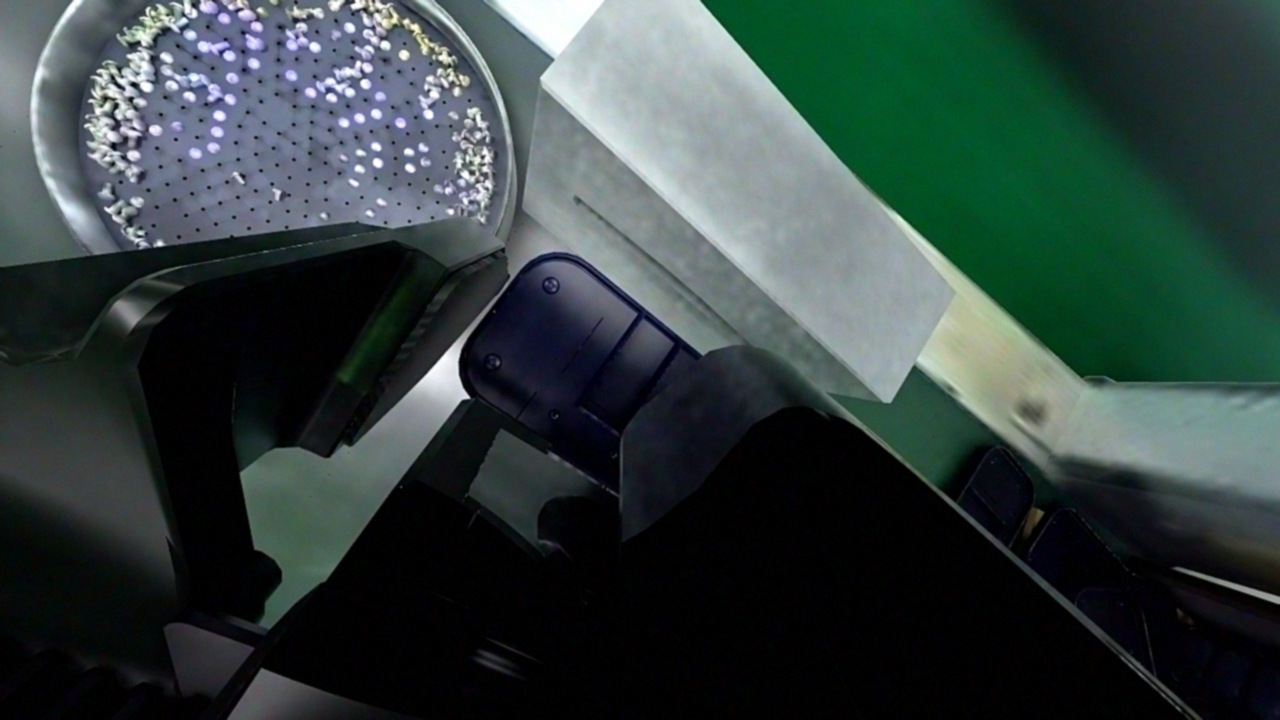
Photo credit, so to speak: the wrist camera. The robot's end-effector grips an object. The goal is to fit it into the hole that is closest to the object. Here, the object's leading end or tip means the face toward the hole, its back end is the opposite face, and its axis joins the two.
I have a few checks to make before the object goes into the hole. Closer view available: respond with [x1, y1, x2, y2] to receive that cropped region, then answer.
[460, 90, 880, 510]
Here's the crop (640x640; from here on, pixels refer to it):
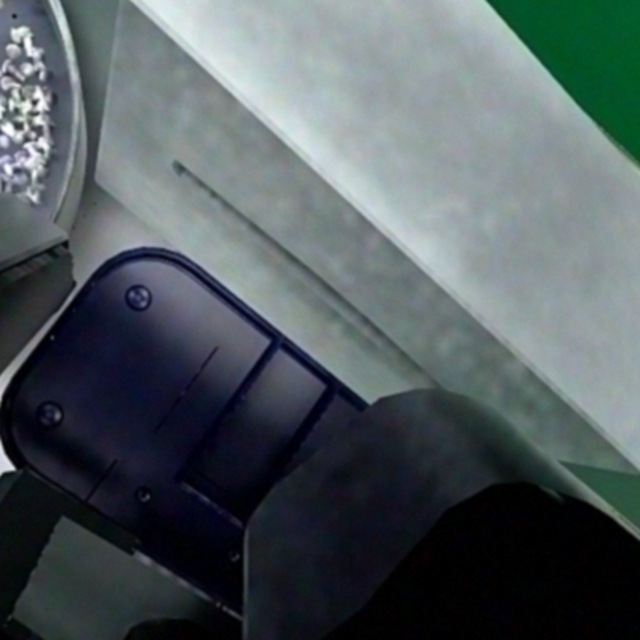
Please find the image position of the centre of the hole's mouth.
[334, 299]
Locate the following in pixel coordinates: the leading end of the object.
[309, 356]
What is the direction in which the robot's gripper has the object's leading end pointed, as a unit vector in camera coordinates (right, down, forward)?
[0.56, -0.81, 0.14]
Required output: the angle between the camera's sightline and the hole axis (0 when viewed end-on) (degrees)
71°
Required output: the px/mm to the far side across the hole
1.8
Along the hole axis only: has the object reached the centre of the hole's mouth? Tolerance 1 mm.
No
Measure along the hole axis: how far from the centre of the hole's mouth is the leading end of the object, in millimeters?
12.6 mm
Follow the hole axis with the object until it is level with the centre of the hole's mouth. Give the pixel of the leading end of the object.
[351, 296]
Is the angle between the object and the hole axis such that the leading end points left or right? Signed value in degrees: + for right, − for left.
0
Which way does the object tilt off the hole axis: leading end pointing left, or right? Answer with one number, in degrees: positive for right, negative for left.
0
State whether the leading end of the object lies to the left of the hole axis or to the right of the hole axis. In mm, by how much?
Right, 2.0 mm
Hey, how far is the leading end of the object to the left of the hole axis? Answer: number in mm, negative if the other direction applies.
-2.0
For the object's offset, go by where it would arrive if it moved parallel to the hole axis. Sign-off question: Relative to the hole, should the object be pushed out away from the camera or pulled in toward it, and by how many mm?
Out away from the camera, 6.7 mm
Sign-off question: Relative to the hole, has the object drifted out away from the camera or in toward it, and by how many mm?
In toward the camera, 6.7 mm
